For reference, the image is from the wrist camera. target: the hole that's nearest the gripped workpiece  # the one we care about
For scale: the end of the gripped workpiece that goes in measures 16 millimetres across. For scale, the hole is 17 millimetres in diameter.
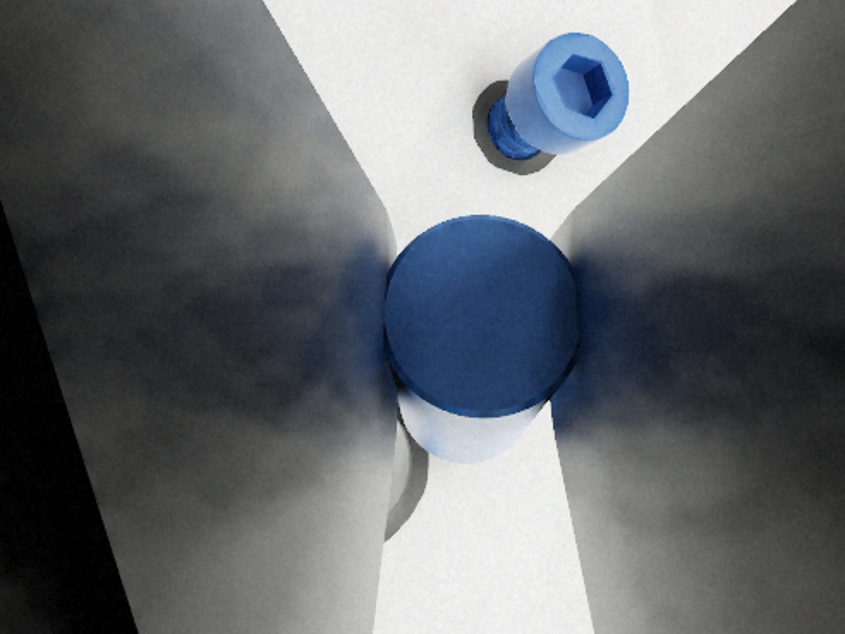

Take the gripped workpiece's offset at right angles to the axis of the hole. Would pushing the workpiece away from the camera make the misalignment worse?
Yes
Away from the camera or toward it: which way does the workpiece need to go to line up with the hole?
toward
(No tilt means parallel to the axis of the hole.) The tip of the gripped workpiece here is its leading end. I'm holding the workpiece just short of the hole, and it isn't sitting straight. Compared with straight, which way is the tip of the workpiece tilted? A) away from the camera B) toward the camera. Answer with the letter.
A
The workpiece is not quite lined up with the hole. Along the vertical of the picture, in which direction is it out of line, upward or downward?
Upward
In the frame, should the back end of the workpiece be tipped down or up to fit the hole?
down
